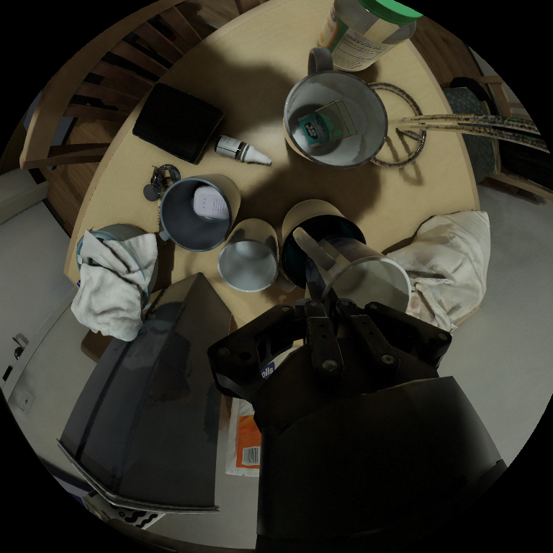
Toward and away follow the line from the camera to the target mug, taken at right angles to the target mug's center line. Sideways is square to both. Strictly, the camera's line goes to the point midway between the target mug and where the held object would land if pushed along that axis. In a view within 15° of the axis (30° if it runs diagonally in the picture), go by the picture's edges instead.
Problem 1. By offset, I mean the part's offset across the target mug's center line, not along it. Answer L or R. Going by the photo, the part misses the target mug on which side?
R

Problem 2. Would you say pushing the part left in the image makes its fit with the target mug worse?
No

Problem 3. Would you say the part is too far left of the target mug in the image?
No

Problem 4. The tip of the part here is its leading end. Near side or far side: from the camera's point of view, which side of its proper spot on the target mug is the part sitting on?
Far side

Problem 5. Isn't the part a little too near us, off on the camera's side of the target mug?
No

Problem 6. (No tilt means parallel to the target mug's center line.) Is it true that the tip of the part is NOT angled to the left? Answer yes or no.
no

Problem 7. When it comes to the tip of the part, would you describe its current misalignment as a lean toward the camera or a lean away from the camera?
Away

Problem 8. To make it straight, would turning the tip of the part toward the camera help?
Yes

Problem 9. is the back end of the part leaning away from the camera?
no
